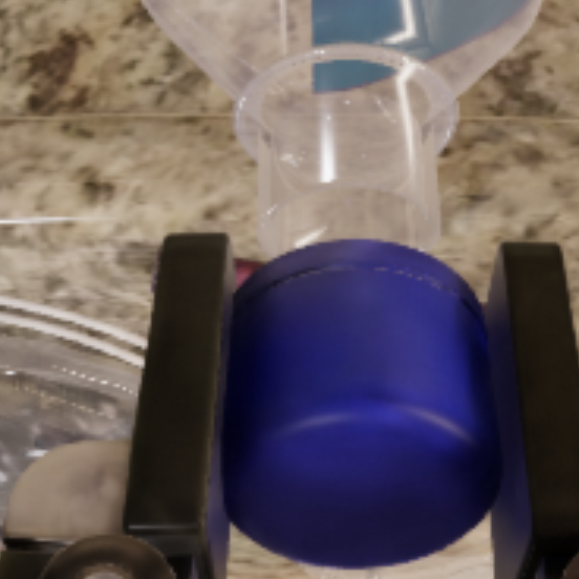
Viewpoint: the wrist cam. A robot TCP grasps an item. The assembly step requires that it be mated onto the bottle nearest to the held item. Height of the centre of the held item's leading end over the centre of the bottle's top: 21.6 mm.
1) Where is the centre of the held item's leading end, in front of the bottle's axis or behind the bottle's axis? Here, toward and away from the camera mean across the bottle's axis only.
In front
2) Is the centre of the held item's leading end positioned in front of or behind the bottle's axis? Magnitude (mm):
11.5 mm in front
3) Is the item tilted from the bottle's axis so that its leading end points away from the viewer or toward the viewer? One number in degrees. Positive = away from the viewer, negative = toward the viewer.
17
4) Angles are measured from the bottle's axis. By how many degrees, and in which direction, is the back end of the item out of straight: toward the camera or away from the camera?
17°, toward the camera
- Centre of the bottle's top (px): x=349, y=232
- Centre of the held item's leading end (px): x=353, y=337
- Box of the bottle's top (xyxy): [256, 179, 442, 278]
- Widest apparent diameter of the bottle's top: 185 px
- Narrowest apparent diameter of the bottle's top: 99 px
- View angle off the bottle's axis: 58°
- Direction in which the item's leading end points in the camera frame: [-0.01, -0.72, 0.70]
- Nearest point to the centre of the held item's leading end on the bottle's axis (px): x=352, y=378
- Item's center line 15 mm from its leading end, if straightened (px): x=356, y=459
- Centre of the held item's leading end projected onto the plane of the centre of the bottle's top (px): x=349, y=184
